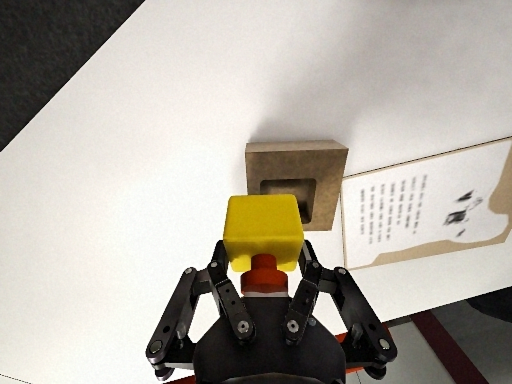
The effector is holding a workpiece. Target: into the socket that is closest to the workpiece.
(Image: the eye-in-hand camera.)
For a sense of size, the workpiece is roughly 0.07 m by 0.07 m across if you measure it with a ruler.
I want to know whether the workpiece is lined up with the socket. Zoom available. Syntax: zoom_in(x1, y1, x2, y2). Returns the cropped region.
zoom_in(150, 170, 330, 350)
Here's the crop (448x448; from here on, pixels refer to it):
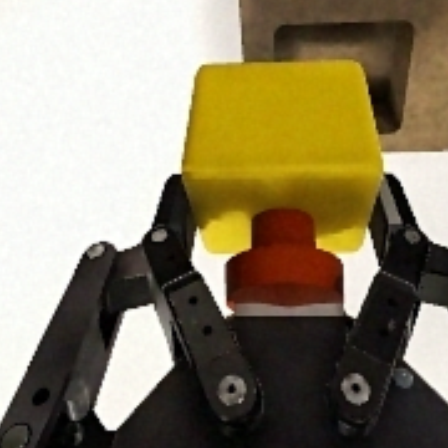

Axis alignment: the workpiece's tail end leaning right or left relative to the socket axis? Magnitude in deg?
4° left

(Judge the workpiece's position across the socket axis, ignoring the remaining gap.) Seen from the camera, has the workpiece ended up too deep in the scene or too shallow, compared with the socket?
Too shallow

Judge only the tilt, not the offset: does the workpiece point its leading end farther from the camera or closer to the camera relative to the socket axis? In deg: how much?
16° closer

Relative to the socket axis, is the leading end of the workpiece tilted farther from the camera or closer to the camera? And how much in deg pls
16° closer

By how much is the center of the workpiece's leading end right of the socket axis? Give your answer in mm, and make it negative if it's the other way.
-32.5

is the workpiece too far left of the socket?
yes

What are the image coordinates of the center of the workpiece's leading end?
(279, 108)

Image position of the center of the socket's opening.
(341, 82)

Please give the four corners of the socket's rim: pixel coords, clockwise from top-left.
(273, 25), (416, 20), (400, 133), (276, 137)

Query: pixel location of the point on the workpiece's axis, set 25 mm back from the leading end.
(280, 154)

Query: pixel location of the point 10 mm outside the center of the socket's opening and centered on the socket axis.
(344, 93)

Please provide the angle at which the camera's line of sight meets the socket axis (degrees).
34

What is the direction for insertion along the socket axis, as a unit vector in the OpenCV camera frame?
[0.00, -0.48, 0.88]

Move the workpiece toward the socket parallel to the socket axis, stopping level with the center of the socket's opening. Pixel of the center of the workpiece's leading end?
(277, 74)

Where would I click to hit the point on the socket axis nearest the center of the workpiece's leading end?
(351, 117)
